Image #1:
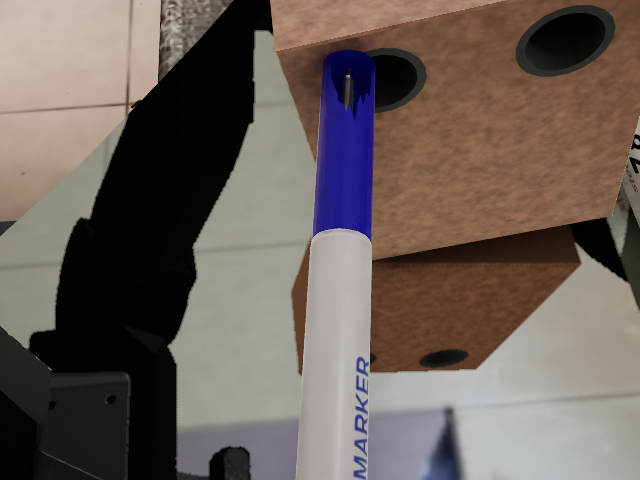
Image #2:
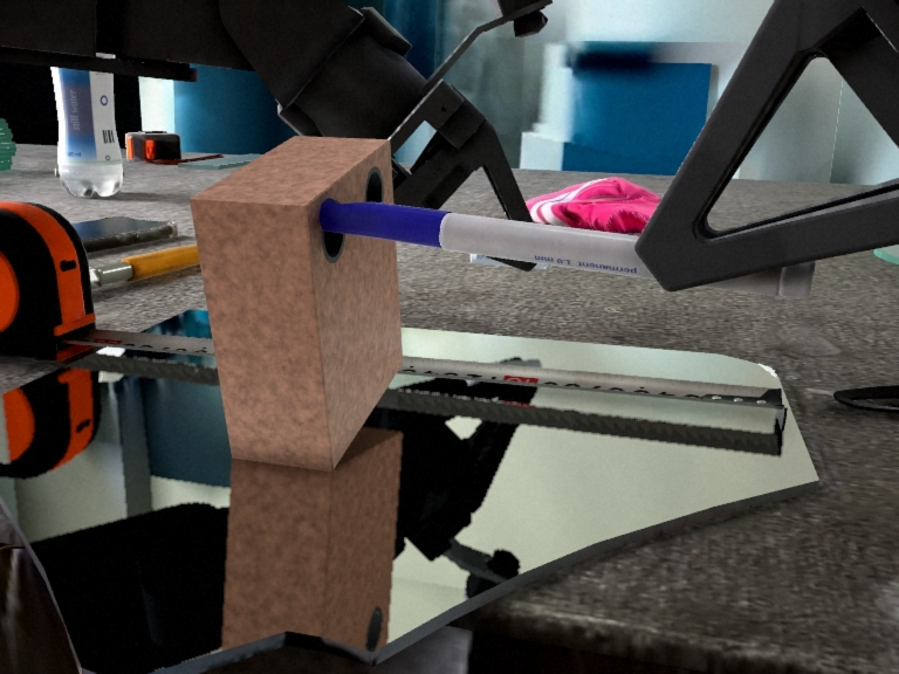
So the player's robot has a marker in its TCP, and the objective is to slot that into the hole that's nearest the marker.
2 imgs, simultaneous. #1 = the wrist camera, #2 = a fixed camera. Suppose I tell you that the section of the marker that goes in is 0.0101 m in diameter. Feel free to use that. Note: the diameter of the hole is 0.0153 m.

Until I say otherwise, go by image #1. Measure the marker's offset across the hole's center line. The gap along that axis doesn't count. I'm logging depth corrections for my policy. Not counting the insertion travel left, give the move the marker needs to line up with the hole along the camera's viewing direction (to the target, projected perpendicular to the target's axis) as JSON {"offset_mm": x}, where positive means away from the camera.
{"offset_mm": 7.3}
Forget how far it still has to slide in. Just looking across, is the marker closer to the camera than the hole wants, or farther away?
closer
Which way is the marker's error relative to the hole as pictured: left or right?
Left
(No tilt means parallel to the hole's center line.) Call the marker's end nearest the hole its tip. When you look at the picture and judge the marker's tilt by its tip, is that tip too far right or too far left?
The tip is too far right.
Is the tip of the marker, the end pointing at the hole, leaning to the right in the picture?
Yes
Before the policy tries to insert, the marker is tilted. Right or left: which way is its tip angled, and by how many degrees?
Right, 9 degrees
